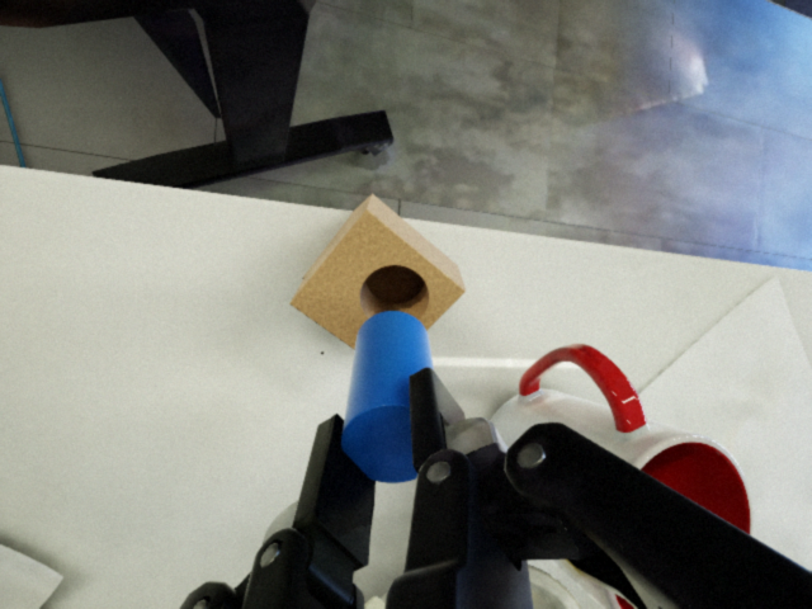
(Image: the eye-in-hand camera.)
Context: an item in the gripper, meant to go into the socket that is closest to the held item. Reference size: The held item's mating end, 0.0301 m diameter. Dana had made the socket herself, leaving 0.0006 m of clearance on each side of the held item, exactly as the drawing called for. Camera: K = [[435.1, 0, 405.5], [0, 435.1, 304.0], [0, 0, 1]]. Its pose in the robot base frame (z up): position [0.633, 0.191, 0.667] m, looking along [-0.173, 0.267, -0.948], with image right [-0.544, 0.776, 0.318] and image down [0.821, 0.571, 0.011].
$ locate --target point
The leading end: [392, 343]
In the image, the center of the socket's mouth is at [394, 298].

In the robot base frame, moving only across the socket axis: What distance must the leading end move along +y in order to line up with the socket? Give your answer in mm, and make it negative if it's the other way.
-5
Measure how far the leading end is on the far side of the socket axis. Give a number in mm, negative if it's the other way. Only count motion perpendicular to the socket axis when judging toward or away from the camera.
9
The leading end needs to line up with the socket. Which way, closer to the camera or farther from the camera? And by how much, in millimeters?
closer, 9 mm
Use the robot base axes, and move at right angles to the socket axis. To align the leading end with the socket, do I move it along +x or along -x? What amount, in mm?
-x, 6 mm
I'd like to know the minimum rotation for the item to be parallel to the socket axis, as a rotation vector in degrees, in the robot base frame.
[1, 0, -1]
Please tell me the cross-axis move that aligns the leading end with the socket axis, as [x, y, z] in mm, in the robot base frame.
[-6.2, -5.3, 3.5]
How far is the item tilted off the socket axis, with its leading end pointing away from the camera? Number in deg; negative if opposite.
0
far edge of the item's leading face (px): [391, 374]
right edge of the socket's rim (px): [429, 299]
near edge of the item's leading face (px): [394, 310]
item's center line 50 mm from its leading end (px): [392, 427]
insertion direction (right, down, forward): [-0.01, -0.42, 0.91]
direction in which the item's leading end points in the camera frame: [-0.02, -0.43, 0.90]
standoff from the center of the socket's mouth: 25 mm
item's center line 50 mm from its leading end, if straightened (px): [388, 426]
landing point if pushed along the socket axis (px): [393, 316]
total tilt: 1 deg
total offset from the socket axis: 9 mm
